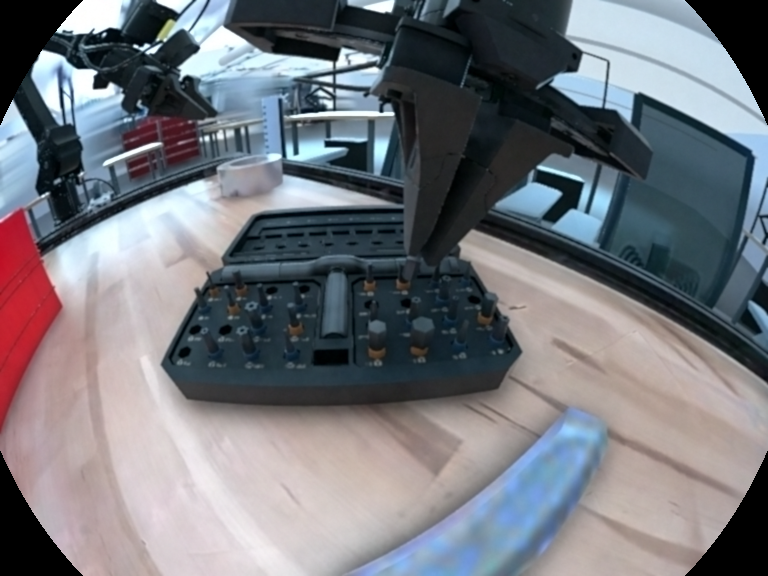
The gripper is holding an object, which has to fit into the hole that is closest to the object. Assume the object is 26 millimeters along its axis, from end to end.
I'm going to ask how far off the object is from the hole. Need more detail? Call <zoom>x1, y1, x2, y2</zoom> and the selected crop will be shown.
<zoom>350, 230, 450, 330</zoom>
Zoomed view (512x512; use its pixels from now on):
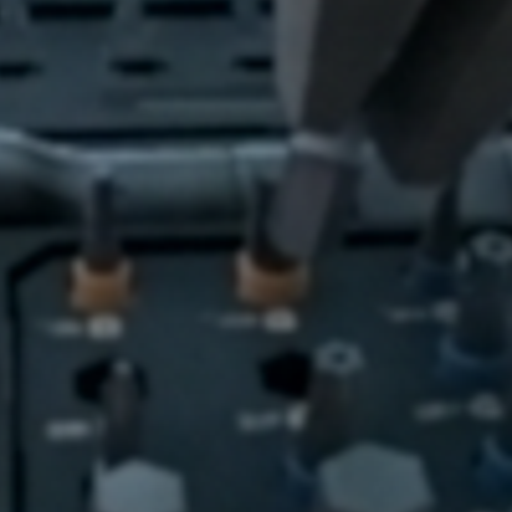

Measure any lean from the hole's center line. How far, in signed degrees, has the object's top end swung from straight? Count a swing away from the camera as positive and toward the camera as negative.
+16°

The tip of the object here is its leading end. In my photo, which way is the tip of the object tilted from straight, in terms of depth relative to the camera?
Toward the camera

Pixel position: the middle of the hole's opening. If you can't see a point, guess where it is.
(295, 374)

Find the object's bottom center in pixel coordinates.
(299, 247)

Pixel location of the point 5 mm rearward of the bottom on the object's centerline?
(314, 197)

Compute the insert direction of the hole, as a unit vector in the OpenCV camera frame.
[-0.03, 0.80, 0.60]

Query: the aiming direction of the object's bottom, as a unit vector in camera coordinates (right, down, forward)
[-0.25, 0.90, 0.36]

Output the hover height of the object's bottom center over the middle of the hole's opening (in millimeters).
13.7 mm

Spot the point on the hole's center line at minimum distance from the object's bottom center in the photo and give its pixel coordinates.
(307, 259)

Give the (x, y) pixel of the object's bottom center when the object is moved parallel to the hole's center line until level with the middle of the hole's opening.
(288, 362)
